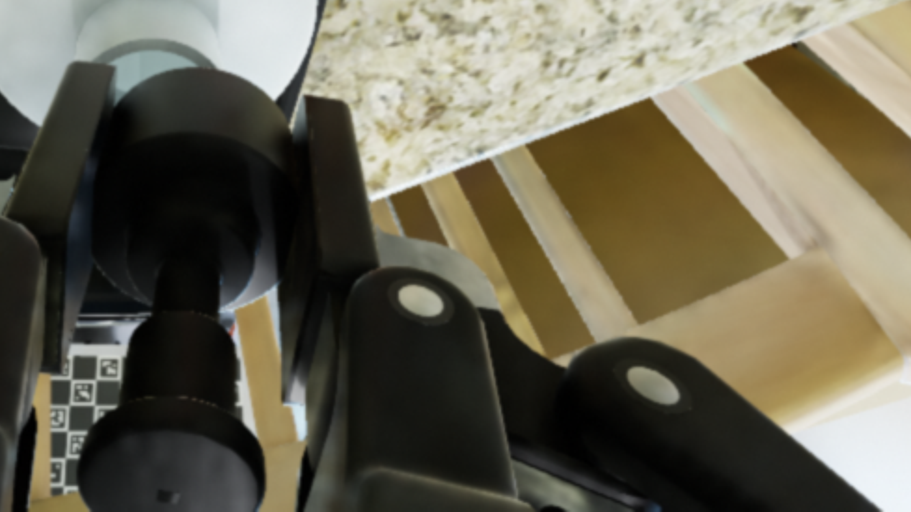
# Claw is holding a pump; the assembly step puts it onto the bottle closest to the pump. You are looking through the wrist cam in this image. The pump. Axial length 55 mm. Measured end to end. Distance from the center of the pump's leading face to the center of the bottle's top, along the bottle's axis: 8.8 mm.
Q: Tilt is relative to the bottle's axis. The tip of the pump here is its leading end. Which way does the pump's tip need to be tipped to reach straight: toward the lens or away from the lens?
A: Toward the lens, by 7°.

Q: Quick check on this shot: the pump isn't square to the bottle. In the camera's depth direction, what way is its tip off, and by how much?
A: Away from the camera, 7°

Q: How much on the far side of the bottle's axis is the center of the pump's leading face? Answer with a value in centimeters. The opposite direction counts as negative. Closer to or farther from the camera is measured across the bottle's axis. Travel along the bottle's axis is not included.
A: +0.2

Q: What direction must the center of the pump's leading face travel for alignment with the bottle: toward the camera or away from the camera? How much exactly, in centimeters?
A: toward, 0.2 cm

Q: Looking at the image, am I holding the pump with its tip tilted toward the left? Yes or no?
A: No

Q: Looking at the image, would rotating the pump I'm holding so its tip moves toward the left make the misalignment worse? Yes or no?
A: No
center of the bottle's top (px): (151, 108)
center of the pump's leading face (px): (198, 151)
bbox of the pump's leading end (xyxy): [103, 65, 294, 229]
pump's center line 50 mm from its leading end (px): (173, 438)
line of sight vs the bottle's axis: 34°
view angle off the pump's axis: 31°
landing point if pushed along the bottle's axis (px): (193, 117)
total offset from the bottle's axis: 0.7 cm
